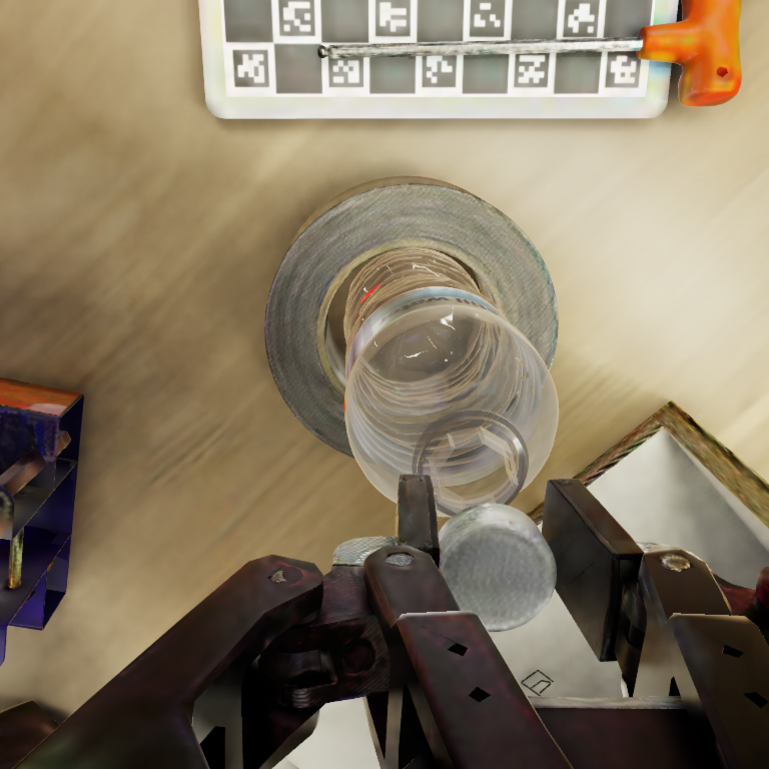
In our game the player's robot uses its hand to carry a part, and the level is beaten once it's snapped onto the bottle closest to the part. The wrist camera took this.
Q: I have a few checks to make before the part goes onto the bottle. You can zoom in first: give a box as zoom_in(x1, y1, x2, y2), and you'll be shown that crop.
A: zoom_in(350, 370, 630, 650)
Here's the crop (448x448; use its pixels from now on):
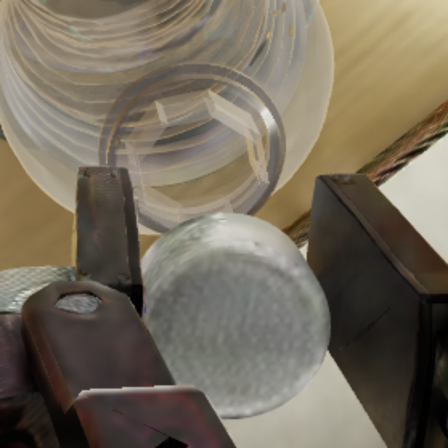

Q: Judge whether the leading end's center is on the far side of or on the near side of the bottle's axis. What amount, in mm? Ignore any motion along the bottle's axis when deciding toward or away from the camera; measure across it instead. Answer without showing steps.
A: 10 mm to the far side

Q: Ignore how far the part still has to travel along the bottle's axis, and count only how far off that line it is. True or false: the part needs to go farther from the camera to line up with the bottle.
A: False
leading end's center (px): (221, 298)
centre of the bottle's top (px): (199, 173)
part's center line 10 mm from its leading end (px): (235, 337)
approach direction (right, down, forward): [-0.04, -0.32, 0.95]
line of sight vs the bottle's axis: 27 deg
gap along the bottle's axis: 18 mm
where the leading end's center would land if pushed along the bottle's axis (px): (201, 236)
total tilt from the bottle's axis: 2 deg
